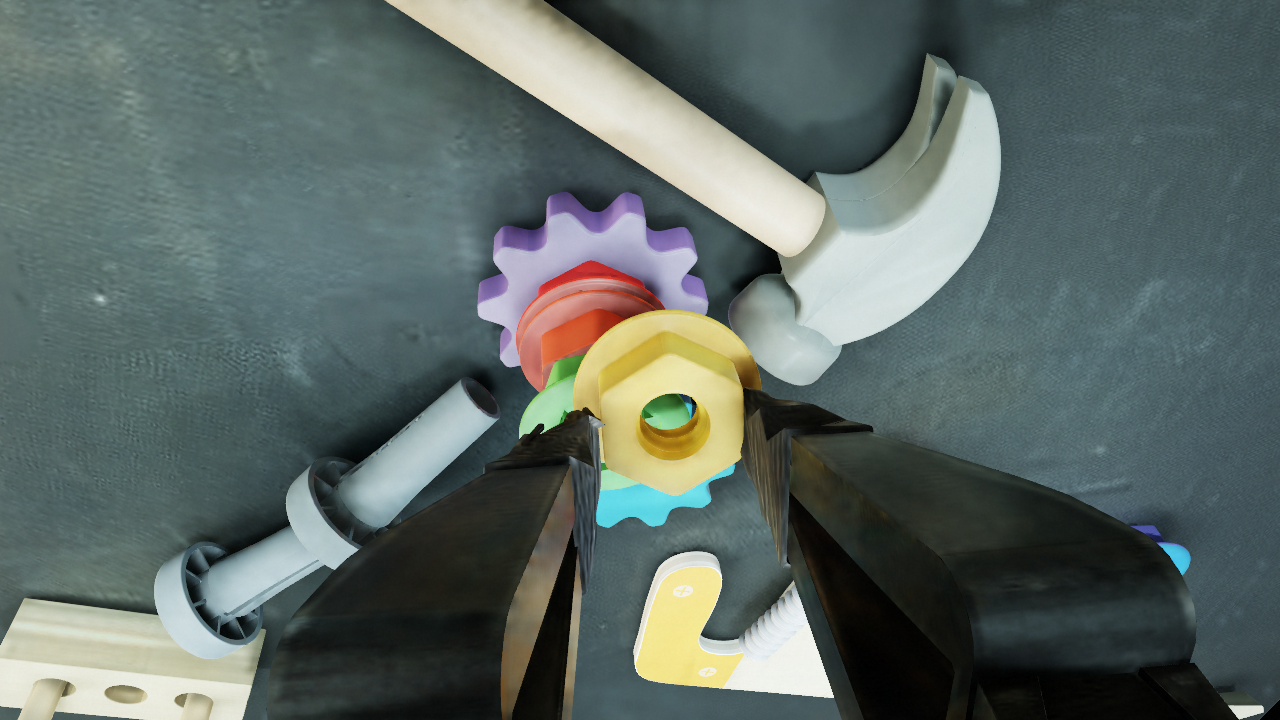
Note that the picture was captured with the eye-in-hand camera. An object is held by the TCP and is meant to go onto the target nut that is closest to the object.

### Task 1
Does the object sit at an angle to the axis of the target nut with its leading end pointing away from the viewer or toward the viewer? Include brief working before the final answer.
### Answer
If it were straight, the object would be seen about 45° from end-on
It's seen about 25° from end-on
Its back end leans 45 - 25 = 20° toward the viewer, so its leading end points away from the viewer
Answer: Away
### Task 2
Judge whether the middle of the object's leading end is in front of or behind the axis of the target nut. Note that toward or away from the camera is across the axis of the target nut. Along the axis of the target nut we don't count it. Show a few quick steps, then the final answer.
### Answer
Leading end at (667, 396), target nut at (606, 436)
Gap along the axis ≈ 6.6 mm
Pushed straight on, it lands at (663, 372)
Its miss has a component of 56.0 px toward the viewer
Scale that way ≈ 3.63 px/mm
Offset = 56.0 / 3.63 = 15.4 mm
Answer: In front
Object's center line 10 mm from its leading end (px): (671, 421)
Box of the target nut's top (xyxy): [519, 373, 691, 492]
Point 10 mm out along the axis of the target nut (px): (609, 474)
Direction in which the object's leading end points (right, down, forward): [-0.05, -0.38, 0.92]
